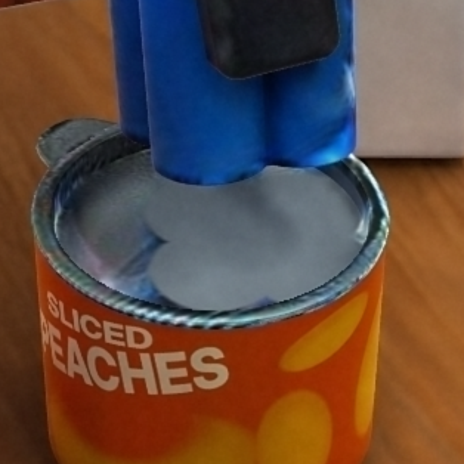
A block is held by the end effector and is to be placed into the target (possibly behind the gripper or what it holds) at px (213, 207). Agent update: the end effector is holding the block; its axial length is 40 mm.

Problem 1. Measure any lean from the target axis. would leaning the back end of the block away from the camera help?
no
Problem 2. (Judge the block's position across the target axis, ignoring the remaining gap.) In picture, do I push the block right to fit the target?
No
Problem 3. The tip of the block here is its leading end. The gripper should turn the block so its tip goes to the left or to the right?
So the tip goes to the left.
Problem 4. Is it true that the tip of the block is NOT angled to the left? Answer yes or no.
yes
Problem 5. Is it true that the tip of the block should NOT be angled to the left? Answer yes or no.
no
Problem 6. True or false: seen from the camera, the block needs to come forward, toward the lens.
True
